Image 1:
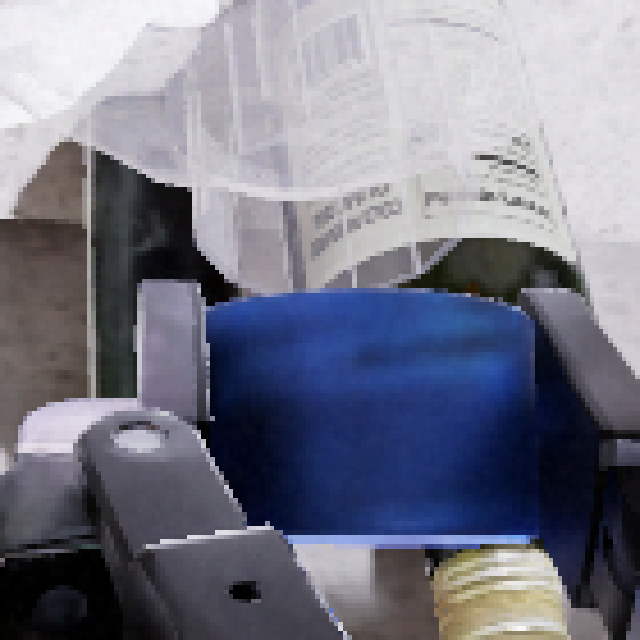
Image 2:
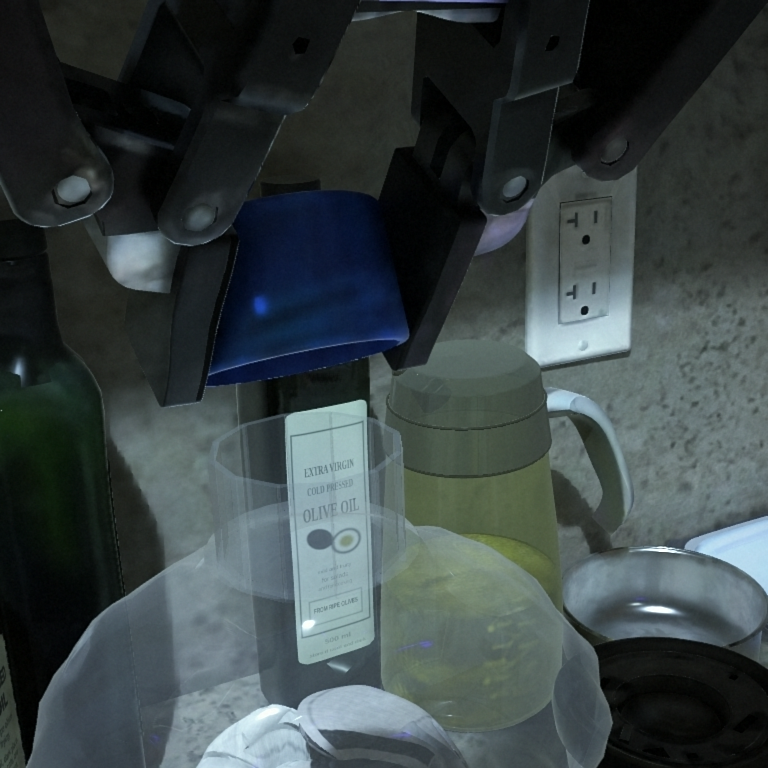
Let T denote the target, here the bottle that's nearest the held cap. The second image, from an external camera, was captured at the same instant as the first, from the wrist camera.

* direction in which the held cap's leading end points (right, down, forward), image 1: [0.01, -0.99, 0.16]
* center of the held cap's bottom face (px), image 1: (354, 322)
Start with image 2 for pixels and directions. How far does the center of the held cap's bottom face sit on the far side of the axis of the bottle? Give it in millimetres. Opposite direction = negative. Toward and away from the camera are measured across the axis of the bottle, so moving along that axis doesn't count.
0
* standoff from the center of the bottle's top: 16 mm
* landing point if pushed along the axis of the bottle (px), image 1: (338, 219)
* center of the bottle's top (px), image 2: (306, 446)
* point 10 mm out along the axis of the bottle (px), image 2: (303, 395)
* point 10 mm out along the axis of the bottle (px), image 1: (344, 279)
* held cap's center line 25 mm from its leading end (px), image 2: (269, 229)
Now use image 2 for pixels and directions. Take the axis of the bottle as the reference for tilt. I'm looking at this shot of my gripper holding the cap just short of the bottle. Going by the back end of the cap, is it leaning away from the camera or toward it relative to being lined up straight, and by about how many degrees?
Away from the camera, 23.8°
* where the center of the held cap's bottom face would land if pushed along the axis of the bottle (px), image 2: (302, 446)
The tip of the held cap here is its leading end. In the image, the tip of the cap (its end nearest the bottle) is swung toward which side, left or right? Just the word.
right
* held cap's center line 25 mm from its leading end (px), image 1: (357, 530)
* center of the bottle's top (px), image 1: (335, 217)
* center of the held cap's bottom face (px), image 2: (297, 363)
